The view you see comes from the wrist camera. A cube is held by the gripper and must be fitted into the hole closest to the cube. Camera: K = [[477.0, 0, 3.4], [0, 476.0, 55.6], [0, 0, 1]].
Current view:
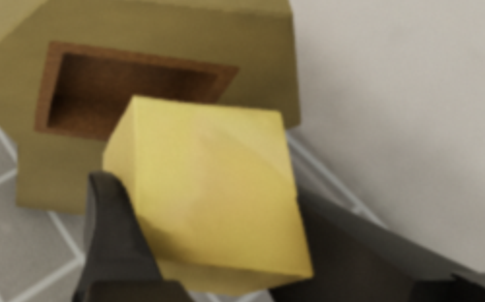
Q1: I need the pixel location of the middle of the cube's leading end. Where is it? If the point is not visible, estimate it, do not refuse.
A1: (181, 132)
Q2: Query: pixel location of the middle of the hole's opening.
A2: (123, 103)
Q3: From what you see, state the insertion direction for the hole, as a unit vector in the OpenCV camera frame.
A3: [0.12, -0.81, 0.58]
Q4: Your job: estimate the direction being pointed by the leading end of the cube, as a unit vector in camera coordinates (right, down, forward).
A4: [0.10, -0.84, 0.53]
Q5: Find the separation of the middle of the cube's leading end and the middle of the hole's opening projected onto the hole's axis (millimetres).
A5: 9.8
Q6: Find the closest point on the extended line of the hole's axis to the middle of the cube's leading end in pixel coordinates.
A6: (124, 135)
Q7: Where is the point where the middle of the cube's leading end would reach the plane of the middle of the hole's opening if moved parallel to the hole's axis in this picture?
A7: (178, 100)
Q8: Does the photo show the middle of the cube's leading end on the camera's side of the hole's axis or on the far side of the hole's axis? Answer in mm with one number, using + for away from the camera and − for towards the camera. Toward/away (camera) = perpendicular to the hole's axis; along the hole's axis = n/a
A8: -1.1
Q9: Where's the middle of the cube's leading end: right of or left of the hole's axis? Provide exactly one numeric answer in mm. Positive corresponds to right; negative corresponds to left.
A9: +14.5
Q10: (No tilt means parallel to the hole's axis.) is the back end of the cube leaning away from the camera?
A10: yes
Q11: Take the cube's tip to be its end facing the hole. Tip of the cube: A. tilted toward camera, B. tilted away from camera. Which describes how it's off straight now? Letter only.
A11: A
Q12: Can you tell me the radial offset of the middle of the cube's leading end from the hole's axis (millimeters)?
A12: 14.5
